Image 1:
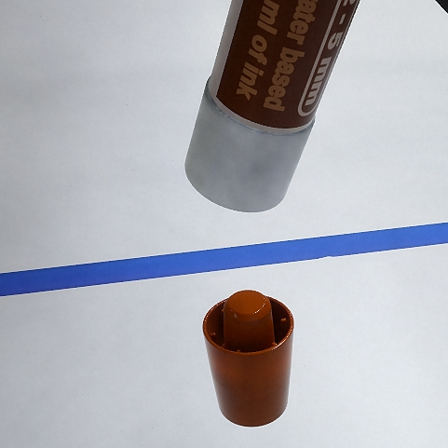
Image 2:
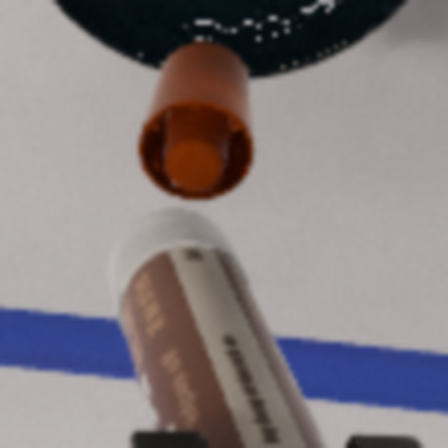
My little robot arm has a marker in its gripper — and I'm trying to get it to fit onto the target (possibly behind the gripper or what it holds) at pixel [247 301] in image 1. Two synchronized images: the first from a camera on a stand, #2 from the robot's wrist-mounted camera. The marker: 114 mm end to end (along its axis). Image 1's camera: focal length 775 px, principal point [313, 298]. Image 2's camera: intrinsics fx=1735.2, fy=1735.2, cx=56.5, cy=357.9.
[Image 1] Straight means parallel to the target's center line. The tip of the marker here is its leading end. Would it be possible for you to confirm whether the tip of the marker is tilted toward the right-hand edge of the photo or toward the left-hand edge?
It is tilted toward the left-hand edge.
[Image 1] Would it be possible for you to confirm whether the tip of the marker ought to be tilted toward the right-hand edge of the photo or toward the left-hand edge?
It ought to be tilted toward the right-hand edge.
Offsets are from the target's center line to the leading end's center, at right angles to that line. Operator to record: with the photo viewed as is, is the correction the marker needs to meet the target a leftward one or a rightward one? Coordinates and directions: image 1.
Rightward
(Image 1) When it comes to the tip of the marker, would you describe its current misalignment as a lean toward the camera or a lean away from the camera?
Away
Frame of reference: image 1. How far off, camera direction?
1.7 mm too far from the camera.
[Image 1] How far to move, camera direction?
1.7 mm toward the camera.
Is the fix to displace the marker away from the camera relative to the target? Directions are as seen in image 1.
No
